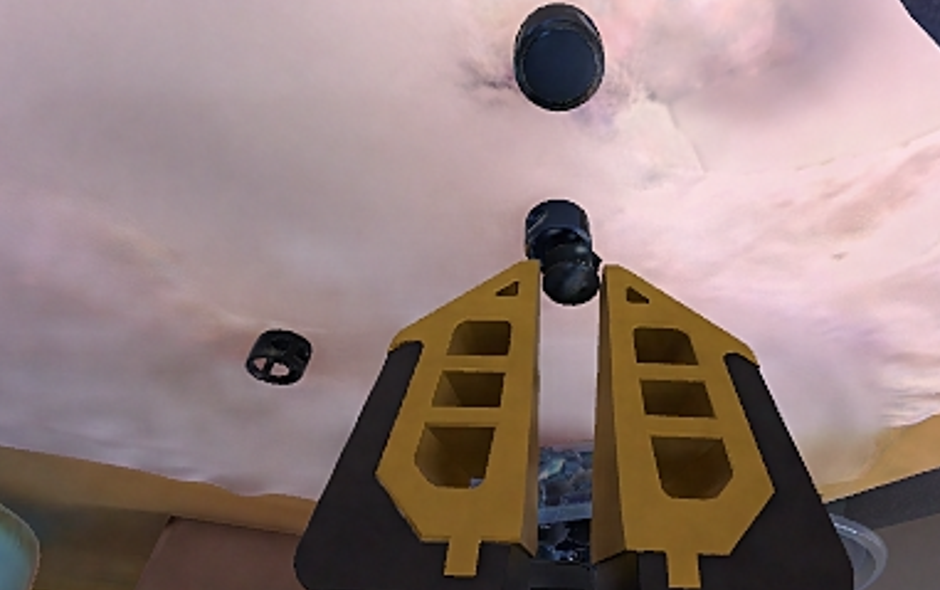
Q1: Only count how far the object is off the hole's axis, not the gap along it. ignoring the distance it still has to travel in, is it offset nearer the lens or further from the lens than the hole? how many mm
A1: further from the lens, 1.6 mm

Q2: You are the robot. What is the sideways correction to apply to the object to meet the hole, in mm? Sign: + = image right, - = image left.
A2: -2.8 mm

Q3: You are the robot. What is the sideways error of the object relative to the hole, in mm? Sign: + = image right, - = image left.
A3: +2.8 mm
